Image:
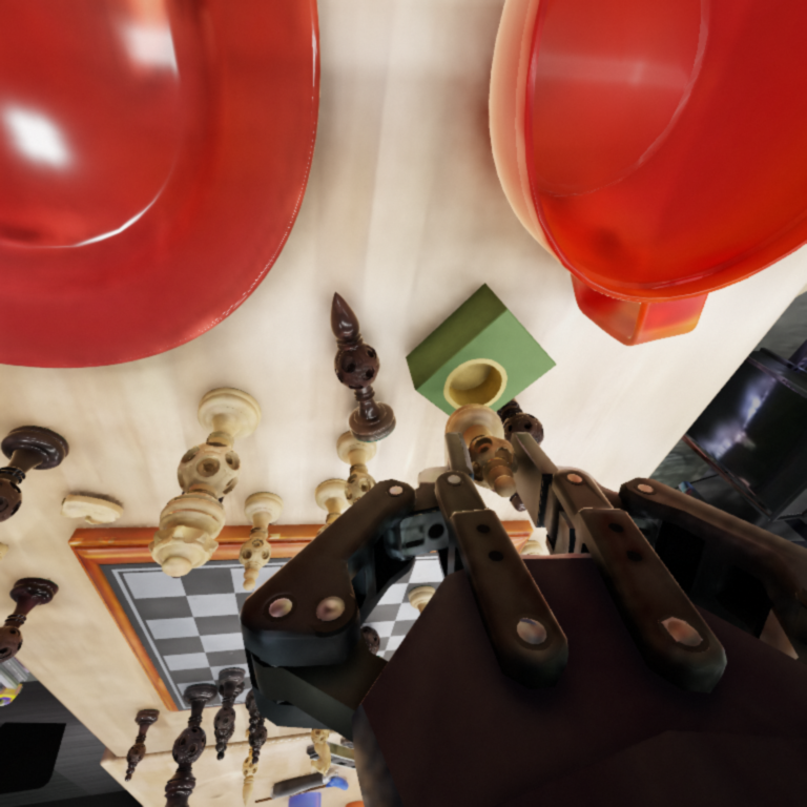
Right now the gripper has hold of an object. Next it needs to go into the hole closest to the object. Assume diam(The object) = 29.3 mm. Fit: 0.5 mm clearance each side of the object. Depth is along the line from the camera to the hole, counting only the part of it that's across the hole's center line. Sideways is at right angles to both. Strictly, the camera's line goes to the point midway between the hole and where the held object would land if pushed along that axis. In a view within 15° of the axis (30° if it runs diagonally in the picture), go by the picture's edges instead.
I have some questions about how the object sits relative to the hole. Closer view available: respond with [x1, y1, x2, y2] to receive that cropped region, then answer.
[310, 370, 600, 660]
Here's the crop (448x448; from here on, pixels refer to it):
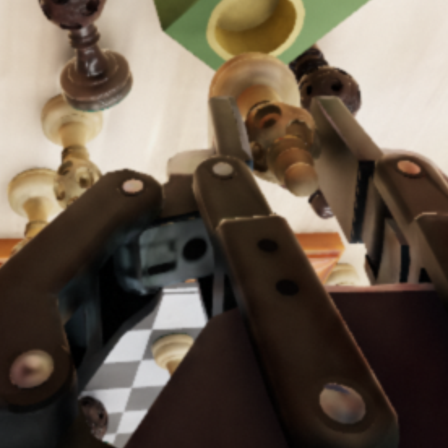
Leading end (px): (252, 93)
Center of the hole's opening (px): (255, 25)
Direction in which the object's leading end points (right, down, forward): [0.01, -0.25, 0.97]
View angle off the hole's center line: 40°
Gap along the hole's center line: 0.029 m
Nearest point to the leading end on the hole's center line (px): (281, 75)
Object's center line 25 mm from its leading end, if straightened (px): (276, 149)
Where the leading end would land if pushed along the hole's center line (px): (230, 42)
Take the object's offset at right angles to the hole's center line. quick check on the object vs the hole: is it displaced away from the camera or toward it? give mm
away from the camera, 2 mm
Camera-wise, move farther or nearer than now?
Nearer
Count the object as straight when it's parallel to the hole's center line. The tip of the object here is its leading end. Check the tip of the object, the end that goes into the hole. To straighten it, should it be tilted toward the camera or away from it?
Toward the camera
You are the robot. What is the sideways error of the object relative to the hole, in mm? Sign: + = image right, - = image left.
-11 mm
